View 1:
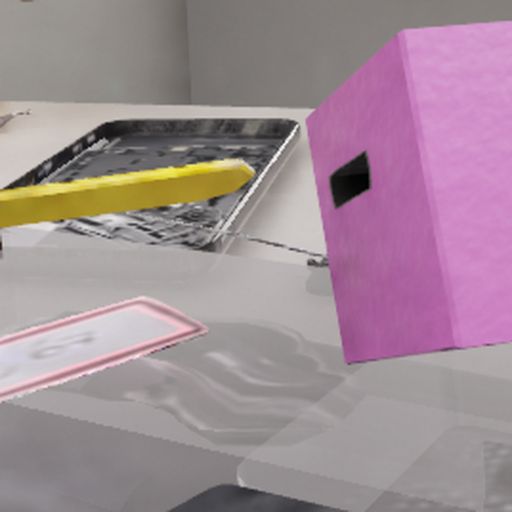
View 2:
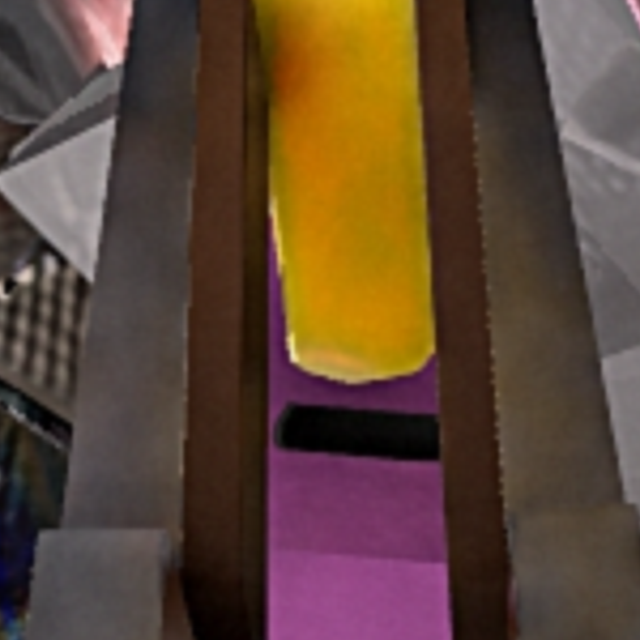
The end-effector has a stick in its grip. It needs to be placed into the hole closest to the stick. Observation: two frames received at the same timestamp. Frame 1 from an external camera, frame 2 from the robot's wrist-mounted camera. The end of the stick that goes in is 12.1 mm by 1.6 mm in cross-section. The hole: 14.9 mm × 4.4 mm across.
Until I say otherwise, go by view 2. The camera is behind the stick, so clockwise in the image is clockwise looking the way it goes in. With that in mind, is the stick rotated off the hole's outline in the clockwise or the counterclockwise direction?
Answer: It's rotated off in the counterclockwise direction.
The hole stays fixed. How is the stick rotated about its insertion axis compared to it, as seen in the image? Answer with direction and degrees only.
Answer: counterclockwise 8 degrees
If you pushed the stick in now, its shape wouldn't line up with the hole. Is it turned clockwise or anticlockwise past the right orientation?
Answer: It's turned anticlockwise past it.
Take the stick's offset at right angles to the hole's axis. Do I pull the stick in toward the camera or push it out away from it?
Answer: Push it out away from the camera, 2 mm.
